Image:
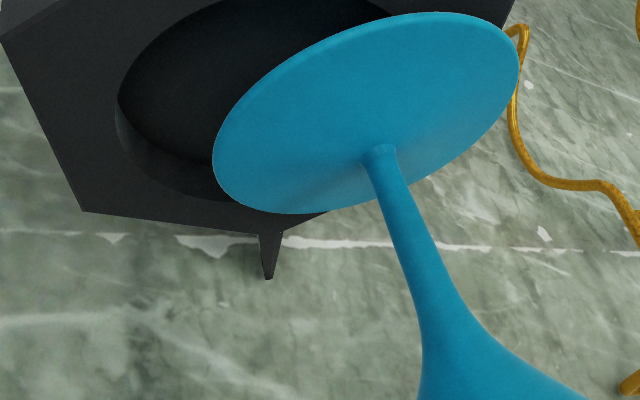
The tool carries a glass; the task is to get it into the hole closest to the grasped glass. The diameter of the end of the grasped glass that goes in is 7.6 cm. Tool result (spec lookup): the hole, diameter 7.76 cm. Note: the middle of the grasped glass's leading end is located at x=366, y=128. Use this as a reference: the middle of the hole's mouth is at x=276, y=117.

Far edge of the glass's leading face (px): x=375, y=191
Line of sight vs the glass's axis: 61°
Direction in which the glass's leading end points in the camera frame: [-0.30, -0.86, 0.41]
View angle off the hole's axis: 50°
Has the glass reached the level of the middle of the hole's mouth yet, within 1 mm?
No
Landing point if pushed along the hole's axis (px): x=354, y=95
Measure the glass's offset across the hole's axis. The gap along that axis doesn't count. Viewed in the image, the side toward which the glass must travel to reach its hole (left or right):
Left
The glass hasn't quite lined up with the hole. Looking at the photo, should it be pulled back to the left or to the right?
It should be pulled back to the left.
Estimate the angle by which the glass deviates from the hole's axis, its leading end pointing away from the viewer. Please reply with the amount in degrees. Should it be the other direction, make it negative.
-7
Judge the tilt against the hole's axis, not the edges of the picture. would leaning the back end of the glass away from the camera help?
no
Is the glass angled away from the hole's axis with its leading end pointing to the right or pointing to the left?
Left
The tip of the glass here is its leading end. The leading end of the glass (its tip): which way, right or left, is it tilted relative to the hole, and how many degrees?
Left, 3°
